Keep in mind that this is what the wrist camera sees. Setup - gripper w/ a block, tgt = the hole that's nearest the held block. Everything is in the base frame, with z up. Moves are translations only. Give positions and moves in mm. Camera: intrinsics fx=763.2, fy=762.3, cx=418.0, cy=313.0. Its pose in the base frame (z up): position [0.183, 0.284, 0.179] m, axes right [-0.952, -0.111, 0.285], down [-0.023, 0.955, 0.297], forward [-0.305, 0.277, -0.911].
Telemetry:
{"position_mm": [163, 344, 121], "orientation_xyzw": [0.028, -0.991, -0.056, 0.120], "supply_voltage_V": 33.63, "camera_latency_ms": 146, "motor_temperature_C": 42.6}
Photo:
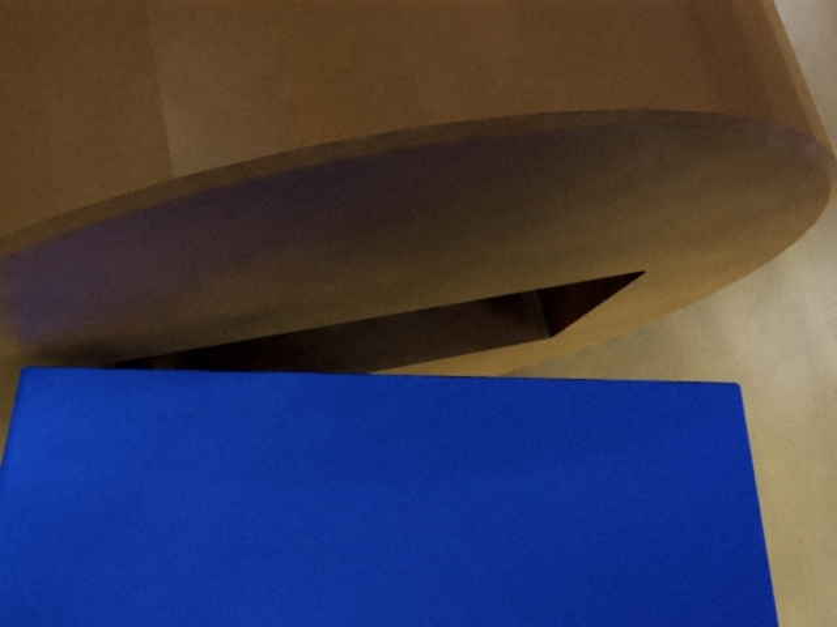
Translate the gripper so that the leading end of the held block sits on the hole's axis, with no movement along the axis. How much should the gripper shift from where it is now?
[-3, 7, -11]
